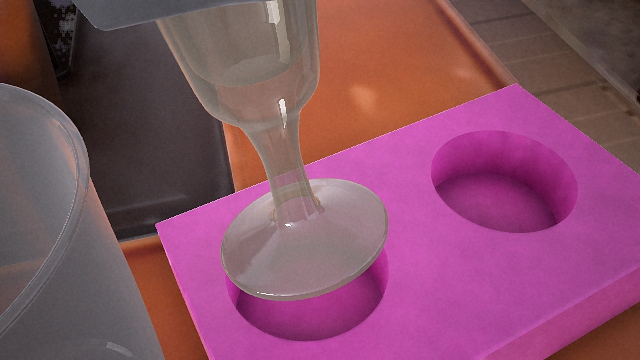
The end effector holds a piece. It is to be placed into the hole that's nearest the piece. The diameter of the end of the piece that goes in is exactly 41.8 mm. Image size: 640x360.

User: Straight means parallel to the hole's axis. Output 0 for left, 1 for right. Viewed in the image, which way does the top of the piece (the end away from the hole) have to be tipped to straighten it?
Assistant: 1
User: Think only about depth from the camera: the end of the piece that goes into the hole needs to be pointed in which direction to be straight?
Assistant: Away from the camera
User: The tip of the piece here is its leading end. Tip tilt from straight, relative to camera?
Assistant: 12° toward the camera.
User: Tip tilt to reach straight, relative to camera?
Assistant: 12° away from the camera.
